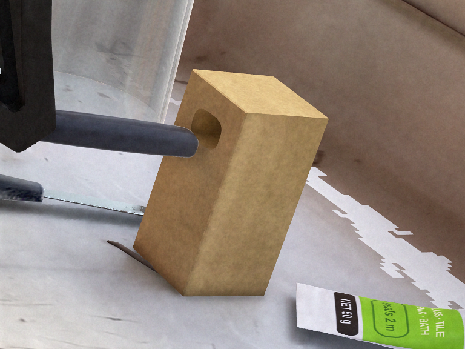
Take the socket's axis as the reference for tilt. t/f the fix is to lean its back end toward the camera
true

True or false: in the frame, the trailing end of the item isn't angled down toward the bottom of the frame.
True

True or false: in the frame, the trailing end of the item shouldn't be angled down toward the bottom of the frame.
False

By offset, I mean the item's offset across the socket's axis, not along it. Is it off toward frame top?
No

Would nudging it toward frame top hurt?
No

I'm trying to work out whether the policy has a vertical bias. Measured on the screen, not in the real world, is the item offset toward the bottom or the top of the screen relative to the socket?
Bottom
